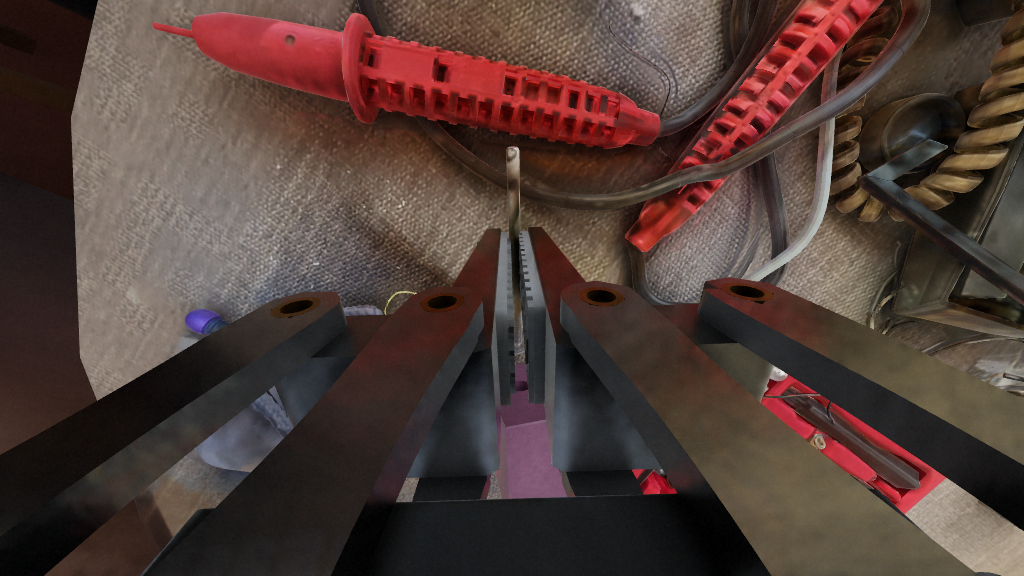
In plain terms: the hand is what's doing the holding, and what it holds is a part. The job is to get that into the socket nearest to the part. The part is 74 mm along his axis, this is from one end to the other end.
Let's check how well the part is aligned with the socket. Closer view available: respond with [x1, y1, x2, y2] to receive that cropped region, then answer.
[400, 230, 600, 430]
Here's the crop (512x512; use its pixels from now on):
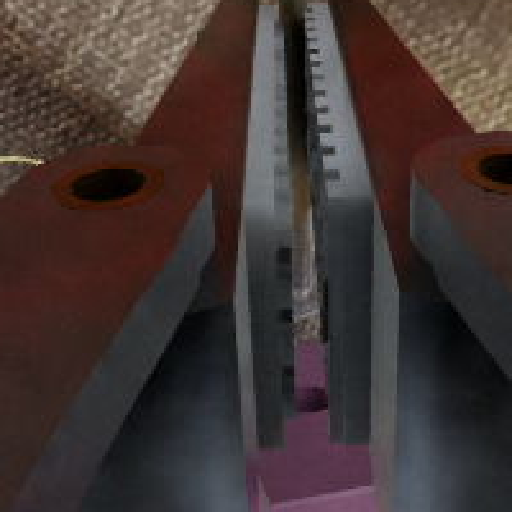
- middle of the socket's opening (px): (307, 399)
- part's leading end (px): (301, 308)
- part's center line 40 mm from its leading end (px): (295, 73)
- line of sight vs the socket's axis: 59°
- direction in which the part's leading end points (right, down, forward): [0.03, 0.85, 0.52]
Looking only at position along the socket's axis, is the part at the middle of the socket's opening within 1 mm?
no
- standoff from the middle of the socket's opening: 20.4 mm
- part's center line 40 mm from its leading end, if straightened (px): (294, 47)
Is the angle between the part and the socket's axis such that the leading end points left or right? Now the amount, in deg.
0°
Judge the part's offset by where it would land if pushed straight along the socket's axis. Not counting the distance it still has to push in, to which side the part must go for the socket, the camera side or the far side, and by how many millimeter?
To the far side, 8.2 mm.
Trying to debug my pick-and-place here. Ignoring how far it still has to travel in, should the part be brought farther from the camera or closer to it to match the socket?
Farther
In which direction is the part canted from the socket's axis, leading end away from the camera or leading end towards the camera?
away
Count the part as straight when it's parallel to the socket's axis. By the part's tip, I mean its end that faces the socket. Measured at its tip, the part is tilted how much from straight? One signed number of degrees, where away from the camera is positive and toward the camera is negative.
+18°
